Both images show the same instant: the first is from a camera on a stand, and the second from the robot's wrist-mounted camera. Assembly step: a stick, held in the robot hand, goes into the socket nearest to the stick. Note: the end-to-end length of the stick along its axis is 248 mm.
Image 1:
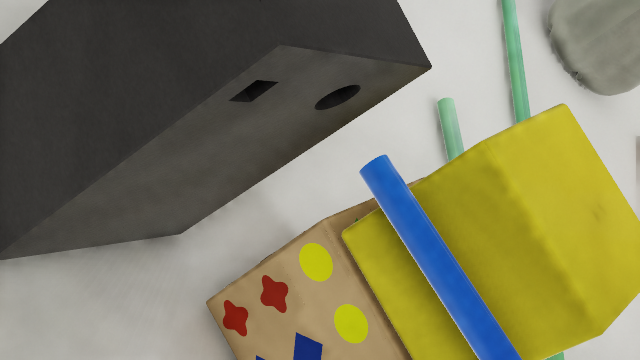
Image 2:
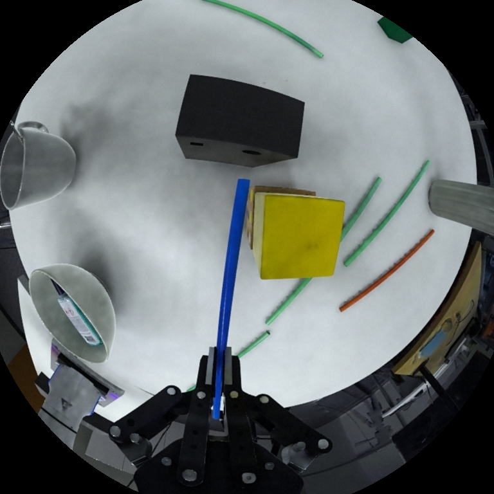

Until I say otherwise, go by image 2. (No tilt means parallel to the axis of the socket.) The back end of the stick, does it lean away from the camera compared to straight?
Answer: No

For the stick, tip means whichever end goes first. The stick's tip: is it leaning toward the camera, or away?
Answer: away

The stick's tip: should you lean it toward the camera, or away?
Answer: toward

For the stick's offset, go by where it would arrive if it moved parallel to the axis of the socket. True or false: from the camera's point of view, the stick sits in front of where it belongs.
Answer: True

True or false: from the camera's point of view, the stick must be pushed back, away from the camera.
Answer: True

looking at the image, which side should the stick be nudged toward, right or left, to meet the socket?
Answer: right

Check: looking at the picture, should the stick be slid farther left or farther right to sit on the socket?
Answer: Farther right

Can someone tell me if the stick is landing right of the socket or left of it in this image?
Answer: It's landing left of it.
